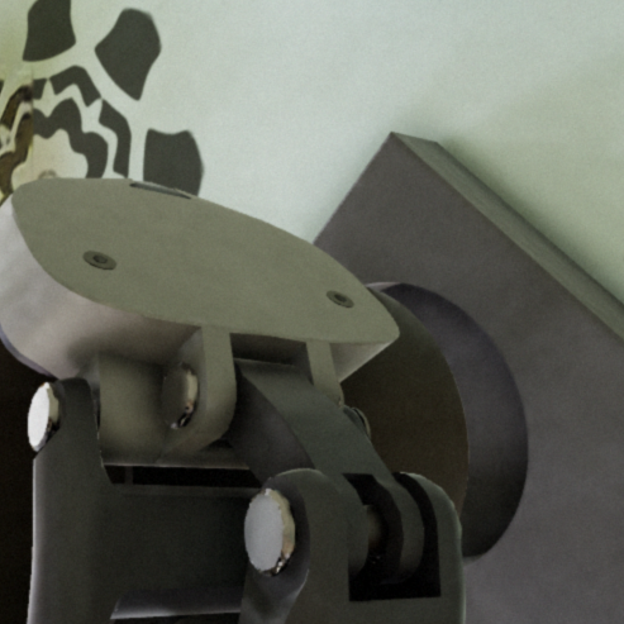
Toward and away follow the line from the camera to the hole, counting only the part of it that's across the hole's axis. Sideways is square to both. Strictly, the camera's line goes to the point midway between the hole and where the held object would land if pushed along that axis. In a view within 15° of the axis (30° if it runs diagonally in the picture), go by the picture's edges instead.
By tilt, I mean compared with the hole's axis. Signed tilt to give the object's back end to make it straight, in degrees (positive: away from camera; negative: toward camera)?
-9.9°
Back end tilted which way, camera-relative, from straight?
Away from the camera.
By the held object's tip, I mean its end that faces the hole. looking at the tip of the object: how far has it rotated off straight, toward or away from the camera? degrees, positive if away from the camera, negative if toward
-9.9°
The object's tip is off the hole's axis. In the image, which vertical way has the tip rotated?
Down
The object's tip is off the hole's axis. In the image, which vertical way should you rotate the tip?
Up
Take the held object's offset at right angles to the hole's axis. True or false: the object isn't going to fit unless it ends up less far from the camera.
False
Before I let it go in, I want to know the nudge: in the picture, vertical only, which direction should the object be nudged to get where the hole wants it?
Down
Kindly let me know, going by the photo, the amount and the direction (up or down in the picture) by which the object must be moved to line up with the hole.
Down, 0.6 mm
